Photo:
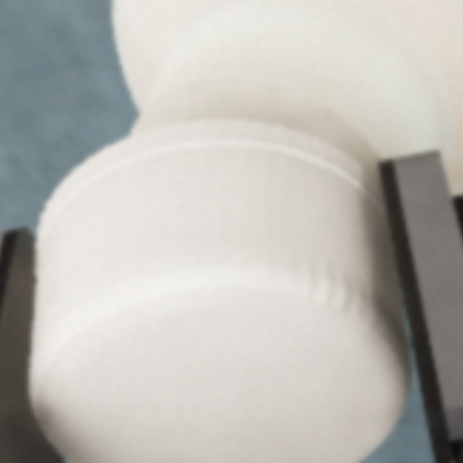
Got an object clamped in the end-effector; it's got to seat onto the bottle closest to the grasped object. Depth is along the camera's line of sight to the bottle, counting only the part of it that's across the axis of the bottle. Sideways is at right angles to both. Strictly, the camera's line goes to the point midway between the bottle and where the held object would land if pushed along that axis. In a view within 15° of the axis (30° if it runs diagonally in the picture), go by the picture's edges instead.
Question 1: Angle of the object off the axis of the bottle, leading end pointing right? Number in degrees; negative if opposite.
-22.1

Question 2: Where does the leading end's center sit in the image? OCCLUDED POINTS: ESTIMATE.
(217,249)

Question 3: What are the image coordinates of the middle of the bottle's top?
(259,199)

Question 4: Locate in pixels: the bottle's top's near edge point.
(312,96)

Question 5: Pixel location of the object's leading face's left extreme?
(41,213)

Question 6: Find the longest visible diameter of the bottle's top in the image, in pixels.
292 px

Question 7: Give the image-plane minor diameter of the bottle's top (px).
214 px

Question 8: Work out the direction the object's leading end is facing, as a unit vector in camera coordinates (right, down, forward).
[-0.07, -0.66, 0.75]

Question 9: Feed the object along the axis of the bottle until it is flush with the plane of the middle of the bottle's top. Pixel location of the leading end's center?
(245,195)

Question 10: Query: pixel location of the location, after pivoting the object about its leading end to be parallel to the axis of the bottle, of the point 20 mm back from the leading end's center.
(149,377)

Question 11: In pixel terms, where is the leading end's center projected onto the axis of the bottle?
(231,253)

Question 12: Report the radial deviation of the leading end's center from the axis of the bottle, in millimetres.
2 mm
